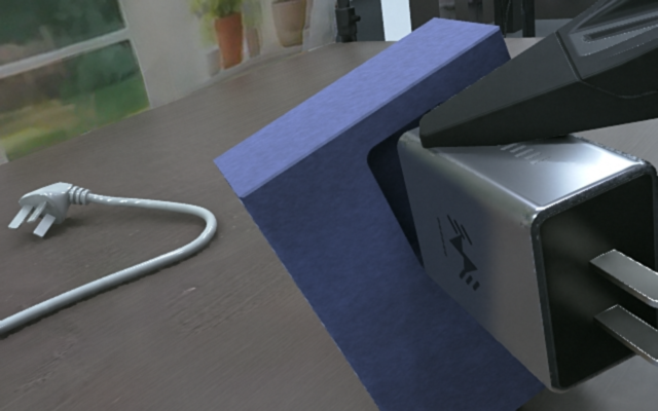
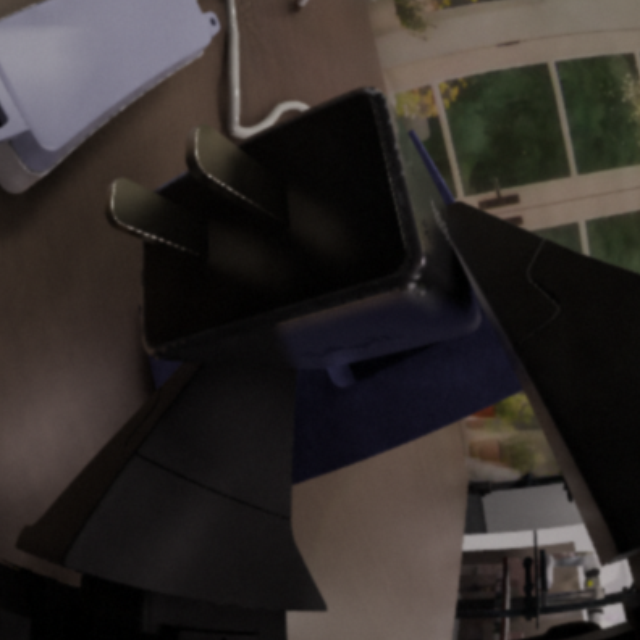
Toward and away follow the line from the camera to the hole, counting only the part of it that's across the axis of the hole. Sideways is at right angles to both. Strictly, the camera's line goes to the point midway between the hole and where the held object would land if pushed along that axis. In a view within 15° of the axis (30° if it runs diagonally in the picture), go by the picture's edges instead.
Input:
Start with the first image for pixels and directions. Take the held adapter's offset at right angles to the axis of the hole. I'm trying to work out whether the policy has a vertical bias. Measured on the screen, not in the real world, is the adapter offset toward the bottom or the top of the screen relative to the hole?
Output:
Top

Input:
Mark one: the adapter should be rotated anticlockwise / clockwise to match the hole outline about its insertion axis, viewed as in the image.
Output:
anticlockwise

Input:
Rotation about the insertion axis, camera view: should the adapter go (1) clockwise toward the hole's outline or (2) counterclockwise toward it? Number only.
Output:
2

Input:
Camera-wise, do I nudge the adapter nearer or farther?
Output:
farther

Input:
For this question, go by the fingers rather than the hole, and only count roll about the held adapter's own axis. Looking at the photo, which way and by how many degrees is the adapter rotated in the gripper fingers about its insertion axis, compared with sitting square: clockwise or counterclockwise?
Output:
clockwise, 5.0°

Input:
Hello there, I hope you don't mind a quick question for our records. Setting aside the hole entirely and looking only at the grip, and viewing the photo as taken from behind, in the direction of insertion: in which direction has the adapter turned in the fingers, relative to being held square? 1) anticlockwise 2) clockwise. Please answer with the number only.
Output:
2

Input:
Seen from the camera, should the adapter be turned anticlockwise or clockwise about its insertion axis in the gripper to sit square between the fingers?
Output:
Anticlockwise
